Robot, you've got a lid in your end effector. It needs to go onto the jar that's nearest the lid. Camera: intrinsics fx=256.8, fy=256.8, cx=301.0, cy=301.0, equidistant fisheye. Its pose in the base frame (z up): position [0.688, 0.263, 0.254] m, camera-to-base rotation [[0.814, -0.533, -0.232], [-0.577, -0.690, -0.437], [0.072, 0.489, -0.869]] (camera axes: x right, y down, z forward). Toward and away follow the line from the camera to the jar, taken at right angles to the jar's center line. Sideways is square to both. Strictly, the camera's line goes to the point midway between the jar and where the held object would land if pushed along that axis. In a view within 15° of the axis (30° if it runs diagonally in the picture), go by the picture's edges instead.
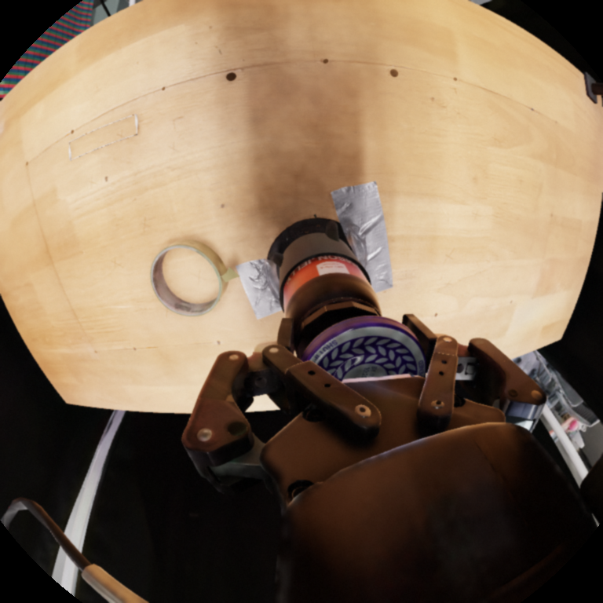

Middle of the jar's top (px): [343, 348]
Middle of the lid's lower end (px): [362, 375]
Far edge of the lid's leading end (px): [375, 417]
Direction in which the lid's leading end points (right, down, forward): [0.00, -0.33, 0.95]
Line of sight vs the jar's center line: 42°
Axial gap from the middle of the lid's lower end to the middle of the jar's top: 32 mm
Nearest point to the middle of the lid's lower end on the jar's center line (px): [355, 386]
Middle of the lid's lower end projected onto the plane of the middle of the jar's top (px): [349, 338]
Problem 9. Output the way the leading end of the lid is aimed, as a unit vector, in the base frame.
[-0.05, -0.19, -0.98]
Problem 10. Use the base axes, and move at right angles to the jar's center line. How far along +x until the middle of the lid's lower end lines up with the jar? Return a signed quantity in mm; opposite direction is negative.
-7
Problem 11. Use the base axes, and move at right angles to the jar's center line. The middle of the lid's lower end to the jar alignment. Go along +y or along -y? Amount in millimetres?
5 mm -y
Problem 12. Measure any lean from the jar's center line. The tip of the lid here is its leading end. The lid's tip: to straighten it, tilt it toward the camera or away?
Toward, by 11°.
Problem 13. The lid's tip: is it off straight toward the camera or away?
Away, by 11°.
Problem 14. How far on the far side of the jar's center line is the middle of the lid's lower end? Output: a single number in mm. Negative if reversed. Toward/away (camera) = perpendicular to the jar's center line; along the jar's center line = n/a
-6
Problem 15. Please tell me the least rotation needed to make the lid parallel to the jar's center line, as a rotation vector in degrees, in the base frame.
[11, -3, 0]
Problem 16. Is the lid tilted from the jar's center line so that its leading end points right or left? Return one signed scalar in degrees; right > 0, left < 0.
0
